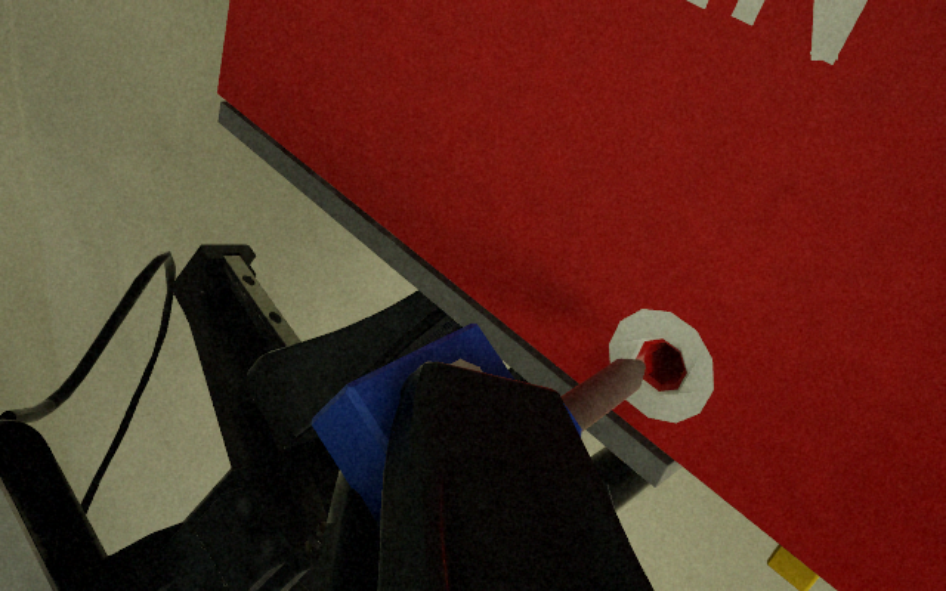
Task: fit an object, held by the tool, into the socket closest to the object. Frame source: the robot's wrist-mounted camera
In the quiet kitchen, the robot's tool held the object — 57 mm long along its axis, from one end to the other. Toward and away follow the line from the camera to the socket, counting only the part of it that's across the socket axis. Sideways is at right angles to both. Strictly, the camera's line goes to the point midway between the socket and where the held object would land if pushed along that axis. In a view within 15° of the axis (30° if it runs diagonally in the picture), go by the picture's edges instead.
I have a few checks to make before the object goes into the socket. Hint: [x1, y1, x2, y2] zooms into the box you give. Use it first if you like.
[520, 260, 710, 450]
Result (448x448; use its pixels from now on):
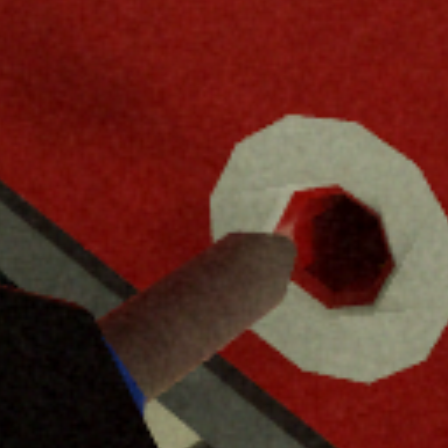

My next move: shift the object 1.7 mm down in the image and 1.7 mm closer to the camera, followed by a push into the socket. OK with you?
No. That move goes the wrong way. Swing the object's rear end 3° up in the image, pivoting on its leading end. Shift the object 1.7 mm down in the image and 1.7 mm farther from the camera. Then push it straight in.

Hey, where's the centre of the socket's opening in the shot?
(328, 249)

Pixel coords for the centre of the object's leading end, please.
(284, 247)

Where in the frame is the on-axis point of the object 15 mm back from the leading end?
(172, 326)

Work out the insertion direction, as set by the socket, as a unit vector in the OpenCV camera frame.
[0.66, -0.24, 0.71]

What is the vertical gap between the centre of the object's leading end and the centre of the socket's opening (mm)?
6.8

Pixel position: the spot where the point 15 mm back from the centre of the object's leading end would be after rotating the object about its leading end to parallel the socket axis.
(163, 315)

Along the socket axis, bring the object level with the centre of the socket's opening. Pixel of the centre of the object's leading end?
(333, 219)

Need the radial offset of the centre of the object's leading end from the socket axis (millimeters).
2.4

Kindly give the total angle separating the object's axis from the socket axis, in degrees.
3
